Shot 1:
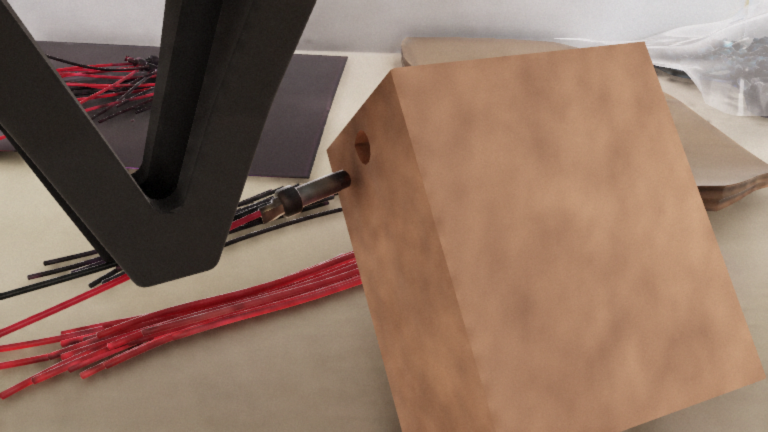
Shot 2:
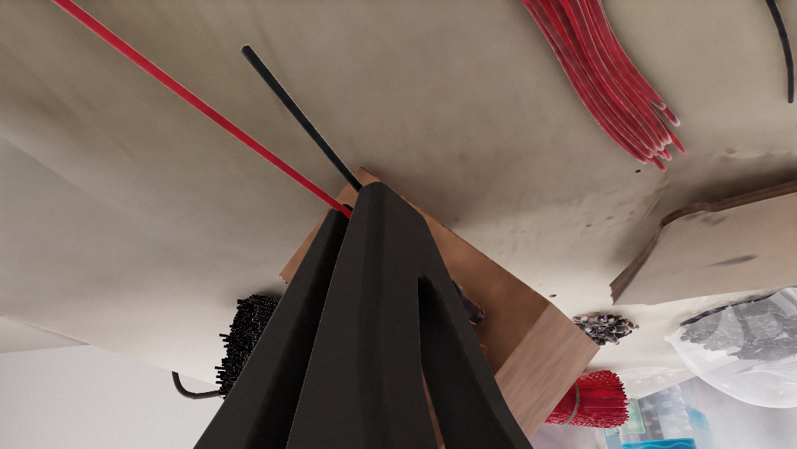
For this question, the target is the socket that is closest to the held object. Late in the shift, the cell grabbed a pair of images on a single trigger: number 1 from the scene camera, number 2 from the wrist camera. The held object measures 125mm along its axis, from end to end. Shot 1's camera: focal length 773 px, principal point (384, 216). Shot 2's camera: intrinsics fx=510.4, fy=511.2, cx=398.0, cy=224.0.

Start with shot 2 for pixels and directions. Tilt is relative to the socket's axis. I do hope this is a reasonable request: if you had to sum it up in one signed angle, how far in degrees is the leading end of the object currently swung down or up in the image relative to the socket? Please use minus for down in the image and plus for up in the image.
-6°
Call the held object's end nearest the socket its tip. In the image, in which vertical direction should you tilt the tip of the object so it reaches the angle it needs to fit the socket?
Up
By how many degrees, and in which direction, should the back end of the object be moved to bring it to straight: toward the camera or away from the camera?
10°, toward the camera
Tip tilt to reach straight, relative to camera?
10° away from the camera.
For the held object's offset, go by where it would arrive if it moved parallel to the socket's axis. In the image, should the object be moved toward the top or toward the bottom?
Bottom
